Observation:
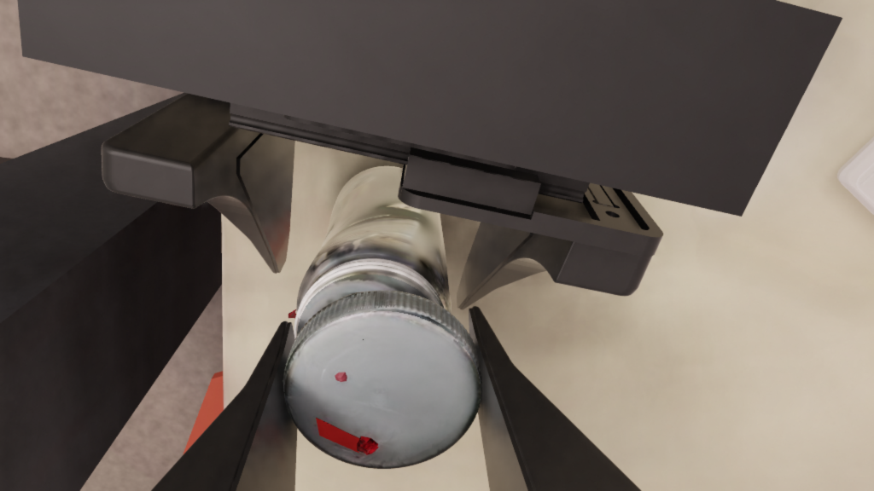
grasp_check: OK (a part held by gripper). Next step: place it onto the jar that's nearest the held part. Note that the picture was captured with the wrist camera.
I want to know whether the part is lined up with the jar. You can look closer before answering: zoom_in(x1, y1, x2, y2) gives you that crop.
zoom_in(240, 181, 550, 491)
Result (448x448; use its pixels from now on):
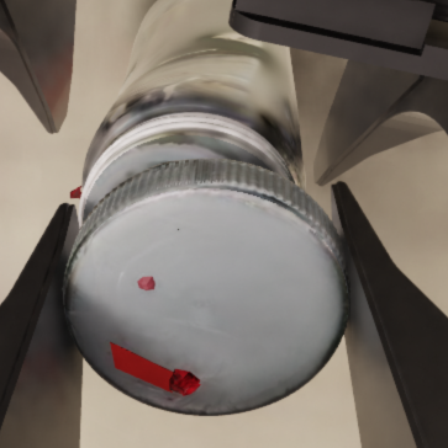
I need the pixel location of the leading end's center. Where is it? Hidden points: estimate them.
[210, 275]
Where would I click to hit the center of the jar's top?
[189, 230]
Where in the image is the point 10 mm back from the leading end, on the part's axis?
[207, 309]
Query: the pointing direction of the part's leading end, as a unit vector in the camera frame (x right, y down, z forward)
[-0.03, -0.41, 0.91]
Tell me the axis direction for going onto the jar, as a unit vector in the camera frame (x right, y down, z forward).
[-0.04, -0.38, 0.92]
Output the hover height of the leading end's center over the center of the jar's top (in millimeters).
14.2
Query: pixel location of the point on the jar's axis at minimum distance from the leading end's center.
[184, 269]
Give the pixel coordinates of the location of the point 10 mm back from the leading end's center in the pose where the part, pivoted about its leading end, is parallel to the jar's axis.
[207, 307]
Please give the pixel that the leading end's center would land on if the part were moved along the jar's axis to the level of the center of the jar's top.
[213, 236]
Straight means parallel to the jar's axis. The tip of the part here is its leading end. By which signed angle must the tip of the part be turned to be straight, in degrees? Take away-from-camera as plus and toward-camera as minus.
+2°
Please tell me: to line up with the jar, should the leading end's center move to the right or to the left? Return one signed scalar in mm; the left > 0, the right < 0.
4.9
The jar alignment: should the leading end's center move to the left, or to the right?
Left
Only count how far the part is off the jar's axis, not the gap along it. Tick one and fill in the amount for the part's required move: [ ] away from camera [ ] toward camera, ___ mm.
Toward camera, 0.9 mm
